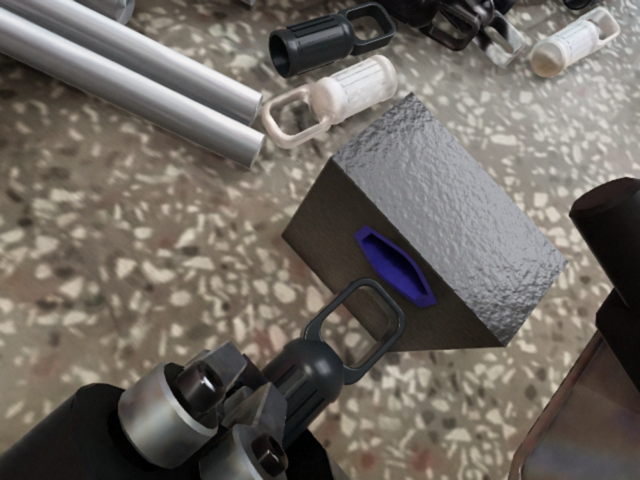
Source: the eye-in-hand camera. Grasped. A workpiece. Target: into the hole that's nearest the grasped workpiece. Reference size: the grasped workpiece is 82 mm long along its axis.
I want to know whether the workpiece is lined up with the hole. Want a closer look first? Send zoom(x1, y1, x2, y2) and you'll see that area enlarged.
zoom(210, 120, 490, 400)
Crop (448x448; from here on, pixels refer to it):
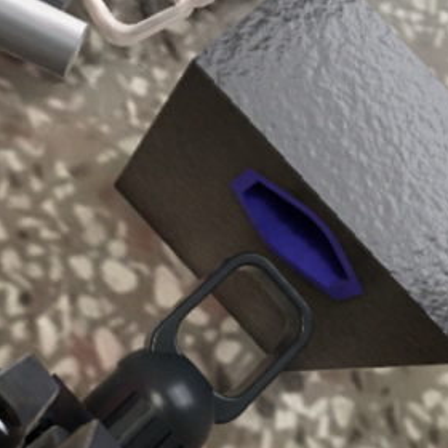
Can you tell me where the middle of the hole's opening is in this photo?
(294, 236)
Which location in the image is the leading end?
(282, 283)
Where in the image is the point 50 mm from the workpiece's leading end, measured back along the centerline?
(133, 429)
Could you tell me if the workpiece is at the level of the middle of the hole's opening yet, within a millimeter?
no
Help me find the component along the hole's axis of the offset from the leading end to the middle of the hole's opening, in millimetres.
7 mm
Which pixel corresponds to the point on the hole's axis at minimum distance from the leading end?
(277, 254)
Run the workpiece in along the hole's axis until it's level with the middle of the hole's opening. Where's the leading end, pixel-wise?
(298, 265)
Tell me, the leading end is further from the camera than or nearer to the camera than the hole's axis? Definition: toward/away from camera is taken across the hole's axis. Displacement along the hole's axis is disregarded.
further
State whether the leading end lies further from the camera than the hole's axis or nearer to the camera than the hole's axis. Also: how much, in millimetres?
further, 11 mm
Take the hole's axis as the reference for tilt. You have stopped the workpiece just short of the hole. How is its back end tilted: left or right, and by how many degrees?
Left, 1.7°
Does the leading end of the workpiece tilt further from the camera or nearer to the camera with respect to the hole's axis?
nearer
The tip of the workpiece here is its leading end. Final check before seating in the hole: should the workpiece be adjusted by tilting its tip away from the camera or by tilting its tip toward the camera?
It should be adjusted by tilting its tip 3.9° away from the camera.
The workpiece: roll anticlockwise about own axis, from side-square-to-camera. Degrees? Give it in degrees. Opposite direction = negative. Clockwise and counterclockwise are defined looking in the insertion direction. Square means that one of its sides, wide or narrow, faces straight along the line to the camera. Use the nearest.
-11.1
